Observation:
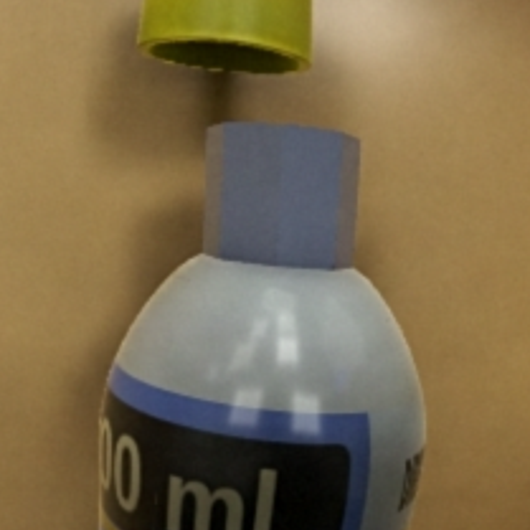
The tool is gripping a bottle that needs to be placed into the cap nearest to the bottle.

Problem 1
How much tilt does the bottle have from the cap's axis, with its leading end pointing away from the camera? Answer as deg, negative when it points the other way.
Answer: 1
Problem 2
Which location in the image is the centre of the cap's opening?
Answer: [224, 57]
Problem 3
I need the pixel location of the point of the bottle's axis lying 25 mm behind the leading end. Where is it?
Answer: [277, 262]
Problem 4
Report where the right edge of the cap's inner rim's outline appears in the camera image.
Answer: [301, 67]
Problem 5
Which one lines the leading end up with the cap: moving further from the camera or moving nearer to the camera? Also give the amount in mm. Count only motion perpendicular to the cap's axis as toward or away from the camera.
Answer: Unclear from this view: probably between 4 mm further and 16 mm further. A closer look or another angle would help.
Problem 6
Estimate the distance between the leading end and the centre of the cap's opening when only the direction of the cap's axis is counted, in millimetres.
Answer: 15 mm
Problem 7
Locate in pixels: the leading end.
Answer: [283, 132]
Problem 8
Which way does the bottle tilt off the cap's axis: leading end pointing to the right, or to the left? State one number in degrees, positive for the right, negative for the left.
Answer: -4
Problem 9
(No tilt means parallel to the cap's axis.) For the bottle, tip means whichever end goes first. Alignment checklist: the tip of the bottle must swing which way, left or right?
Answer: right
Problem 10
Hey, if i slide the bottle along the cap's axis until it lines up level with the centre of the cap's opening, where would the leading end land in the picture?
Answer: [290, 58]
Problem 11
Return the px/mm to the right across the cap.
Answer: 5.2
